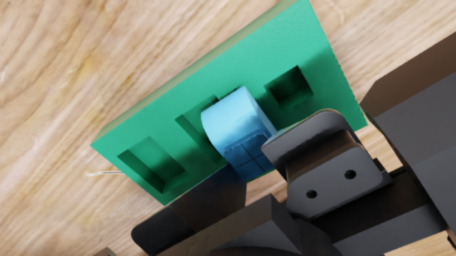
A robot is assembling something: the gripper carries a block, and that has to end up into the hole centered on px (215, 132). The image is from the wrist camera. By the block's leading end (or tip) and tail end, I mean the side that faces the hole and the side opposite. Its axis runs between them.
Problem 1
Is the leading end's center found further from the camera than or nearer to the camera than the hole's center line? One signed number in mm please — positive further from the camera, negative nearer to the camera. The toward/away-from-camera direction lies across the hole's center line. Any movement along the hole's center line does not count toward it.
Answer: -13

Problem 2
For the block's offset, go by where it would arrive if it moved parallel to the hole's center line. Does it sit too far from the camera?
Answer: No.

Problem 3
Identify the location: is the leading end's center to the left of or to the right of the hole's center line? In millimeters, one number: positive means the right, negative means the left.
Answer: +18

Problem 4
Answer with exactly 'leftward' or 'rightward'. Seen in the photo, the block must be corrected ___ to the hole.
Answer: leftward

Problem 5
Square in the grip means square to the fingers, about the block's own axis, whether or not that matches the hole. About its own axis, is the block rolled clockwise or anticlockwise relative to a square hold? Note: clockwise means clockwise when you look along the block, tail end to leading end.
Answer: Clockwise

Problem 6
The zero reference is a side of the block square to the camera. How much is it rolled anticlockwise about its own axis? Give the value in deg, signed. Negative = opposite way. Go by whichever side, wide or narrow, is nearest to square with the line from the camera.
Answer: +27.8

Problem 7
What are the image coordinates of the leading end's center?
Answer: (243, 126)

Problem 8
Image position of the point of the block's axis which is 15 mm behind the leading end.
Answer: (245, 140)

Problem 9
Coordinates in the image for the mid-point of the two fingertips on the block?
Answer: (262, 148)

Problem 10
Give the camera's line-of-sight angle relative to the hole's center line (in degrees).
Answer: 34.7

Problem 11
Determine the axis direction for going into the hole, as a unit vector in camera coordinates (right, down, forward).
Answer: [0.01, -0.55, 0.83]

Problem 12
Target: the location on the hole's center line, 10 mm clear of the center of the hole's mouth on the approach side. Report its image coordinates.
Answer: (215, 141)

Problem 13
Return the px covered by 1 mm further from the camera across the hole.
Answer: 1.2

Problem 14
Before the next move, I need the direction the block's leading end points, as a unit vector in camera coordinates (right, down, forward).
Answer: [-0.01, -0.55, 0.83]

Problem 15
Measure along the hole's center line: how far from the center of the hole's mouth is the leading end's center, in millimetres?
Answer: 11 mm

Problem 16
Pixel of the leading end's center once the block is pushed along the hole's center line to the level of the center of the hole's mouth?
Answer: (242, 117)

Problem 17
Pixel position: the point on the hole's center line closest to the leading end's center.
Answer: (215, 142)
